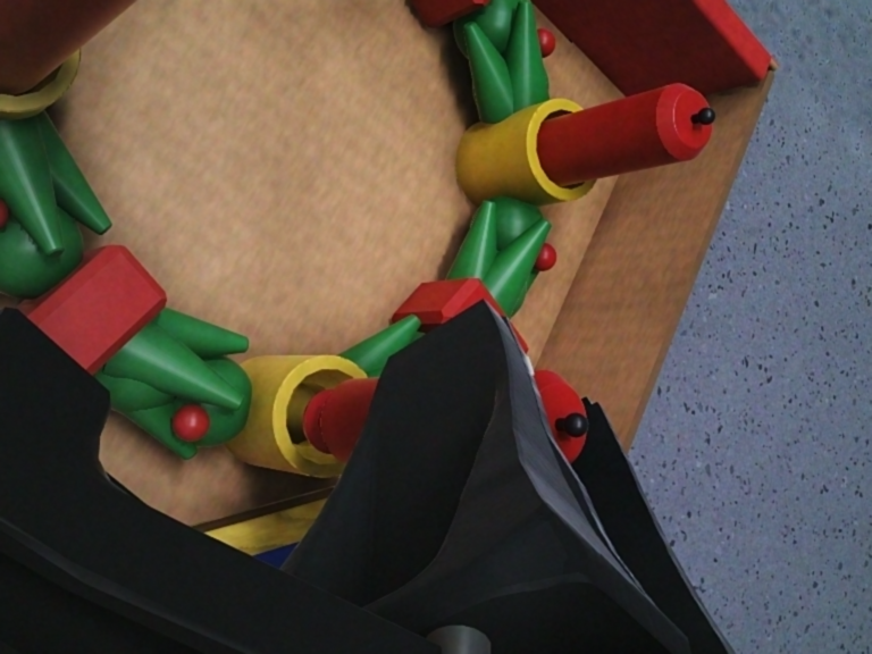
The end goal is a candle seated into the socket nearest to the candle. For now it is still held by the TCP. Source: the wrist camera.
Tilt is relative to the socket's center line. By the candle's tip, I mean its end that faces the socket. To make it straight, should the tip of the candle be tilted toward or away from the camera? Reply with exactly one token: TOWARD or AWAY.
AWAY

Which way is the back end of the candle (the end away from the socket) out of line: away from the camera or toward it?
Away from the camera

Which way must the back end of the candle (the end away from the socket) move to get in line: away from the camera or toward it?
Toward it

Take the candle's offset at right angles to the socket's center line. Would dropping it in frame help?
No

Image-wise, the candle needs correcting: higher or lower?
Higher

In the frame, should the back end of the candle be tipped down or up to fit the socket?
down

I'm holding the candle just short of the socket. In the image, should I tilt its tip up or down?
Up

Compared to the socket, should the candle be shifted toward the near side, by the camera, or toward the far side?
Toward the far side, 2.7 mm.
